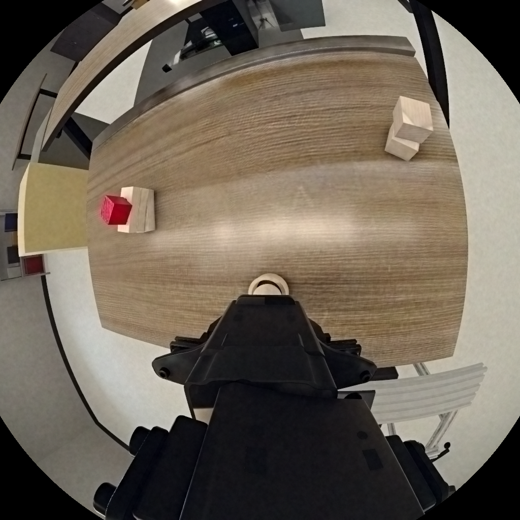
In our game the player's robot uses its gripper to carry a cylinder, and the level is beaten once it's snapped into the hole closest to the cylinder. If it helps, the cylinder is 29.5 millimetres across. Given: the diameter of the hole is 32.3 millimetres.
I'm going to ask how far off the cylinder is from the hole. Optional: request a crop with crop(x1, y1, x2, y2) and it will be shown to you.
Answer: crop(220, 250, 320, 350)
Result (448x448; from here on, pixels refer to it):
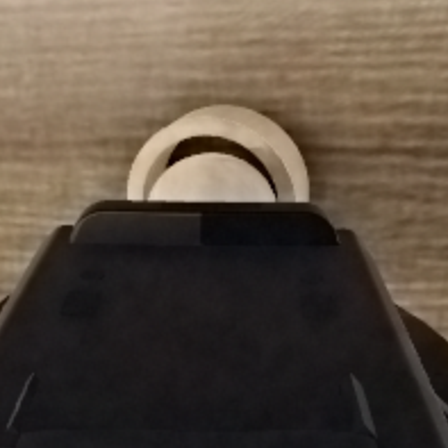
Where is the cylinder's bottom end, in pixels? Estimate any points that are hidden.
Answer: (211, 216)
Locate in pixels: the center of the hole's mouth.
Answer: (209, 203)
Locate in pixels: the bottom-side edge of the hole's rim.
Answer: (208, 269)
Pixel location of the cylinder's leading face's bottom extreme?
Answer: (211, 278)
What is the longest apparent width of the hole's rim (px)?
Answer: 140 px
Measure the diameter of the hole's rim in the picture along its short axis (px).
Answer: 128 px
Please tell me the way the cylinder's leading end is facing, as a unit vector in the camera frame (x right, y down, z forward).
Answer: [0.04, -0.10, 0.99]
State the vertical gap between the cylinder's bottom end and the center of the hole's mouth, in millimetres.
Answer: 7.2 mm
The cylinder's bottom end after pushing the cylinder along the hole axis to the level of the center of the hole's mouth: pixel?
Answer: (220, 207)
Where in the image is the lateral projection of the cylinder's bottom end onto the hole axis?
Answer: (200, 212)
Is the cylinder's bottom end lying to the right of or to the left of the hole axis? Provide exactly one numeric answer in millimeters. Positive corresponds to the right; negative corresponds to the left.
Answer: 2.7
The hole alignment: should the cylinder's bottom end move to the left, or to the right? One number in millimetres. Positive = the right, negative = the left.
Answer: -2.7
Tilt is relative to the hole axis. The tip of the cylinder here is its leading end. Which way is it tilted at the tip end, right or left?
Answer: left
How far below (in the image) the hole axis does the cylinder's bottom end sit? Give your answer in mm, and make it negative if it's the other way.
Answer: 0.7
